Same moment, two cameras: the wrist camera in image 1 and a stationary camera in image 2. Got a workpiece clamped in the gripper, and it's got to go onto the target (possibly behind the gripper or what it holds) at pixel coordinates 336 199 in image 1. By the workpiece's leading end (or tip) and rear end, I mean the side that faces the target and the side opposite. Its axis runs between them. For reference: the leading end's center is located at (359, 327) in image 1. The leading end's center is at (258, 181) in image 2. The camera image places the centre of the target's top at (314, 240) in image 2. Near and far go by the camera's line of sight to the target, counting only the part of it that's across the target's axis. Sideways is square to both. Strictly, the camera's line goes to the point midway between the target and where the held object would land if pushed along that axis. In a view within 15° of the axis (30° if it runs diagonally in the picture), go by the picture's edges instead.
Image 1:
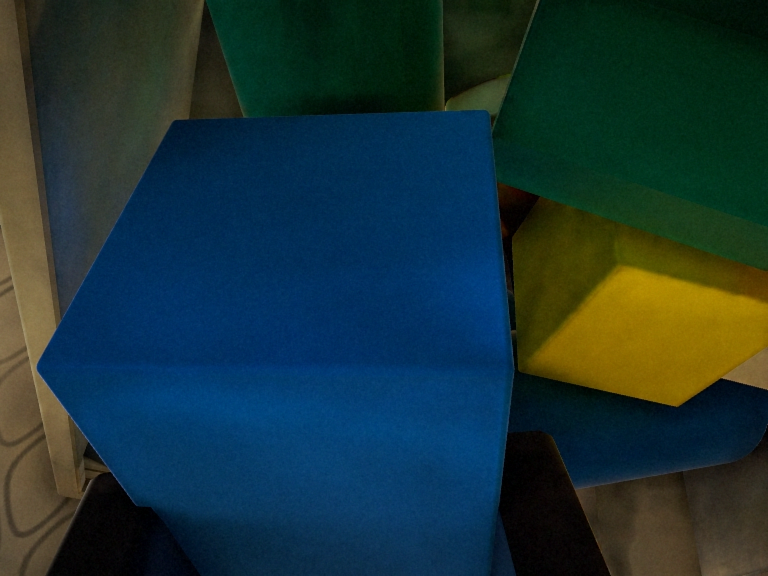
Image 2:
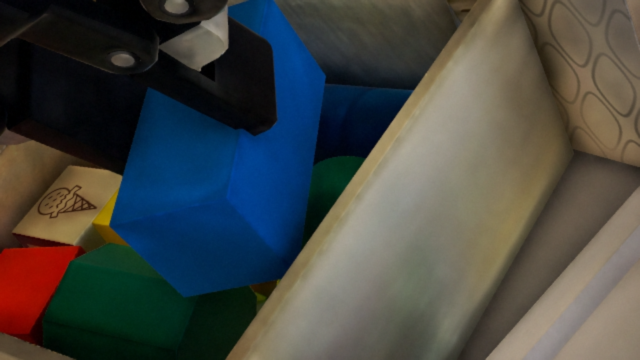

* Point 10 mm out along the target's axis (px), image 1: (327, 254)
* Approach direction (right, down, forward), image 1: [0.08, -0.80, 0.60]
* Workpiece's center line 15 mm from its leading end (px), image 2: (225, 142)
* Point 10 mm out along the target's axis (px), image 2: (296, 212)
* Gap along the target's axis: 20.6 mm
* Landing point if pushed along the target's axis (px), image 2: (296, 239)
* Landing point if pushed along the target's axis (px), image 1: (375, 206)
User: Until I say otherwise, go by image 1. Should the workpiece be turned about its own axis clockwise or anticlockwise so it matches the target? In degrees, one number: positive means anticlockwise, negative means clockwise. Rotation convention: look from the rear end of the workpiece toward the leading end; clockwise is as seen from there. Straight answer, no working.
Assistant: 1
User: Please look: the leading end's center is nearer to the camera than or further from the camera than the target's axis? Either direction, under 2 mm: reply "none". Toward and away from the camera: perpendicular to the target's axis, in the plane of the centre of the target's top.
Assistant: none
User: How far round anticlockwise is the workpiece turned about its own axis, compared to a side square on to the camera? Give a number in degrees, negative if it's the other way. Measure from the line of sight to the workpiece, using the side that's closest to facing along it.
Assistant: 10
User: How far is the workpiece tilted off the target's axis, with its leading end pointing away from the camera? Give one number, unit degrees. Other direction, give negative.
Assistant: 8
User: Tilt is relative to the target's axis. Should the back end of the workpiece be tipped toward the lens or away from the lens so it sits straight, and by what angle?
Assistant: Away from the lens, 8°
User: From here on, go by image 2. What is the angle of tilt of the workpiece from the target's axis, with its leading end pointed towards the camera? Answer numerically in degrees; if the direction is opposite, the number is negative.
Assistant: -5
